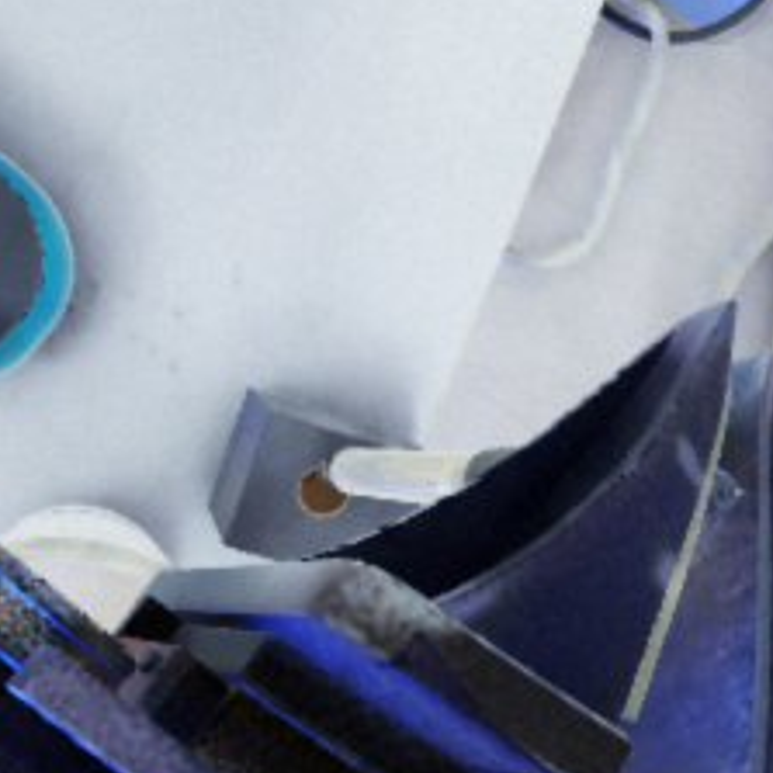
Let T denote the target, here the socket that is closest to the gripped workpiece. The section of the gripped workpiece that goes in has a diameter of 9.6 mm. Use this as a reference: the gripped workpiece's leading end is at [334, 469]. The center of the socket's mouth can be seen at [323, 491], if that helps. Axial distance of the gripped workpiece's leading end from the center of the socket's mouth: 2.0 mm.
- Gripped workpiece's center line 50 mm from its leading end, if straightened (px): [394, 526]
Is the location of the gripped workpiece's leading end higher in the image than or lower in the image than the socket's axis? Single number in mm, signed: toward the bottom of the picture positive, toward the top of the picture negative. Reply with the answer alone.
-6
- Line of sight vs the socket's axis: 18 degrees
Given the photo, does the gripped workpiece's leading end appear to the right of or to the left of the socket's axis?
Right
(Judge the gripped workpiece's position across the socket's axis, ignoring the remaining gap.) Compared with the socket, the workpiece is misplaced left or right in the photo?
Right
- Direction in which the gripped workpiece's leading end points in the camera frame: [-0.41, 0.21, 0.89]
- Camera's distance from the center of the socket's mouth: 24.3 cm
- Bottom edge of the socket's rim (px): [323, 515]
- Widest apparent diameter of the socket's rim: 49 px
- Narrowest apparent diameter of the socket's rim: 47 px
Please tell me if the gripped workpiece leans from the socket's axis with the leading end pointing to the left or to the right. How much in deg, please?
Left, 7 degrees
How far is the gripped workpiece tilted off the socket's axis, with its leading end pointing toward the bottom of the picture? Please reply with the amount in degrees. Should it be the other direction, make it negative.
10
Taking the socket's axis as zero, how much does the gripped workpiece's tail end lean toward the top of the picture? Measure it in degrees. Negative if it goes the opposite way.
10
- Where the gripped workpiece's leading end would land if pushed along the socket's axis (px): [332, 467]
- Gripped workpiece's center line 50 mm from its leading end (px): [423, 476]
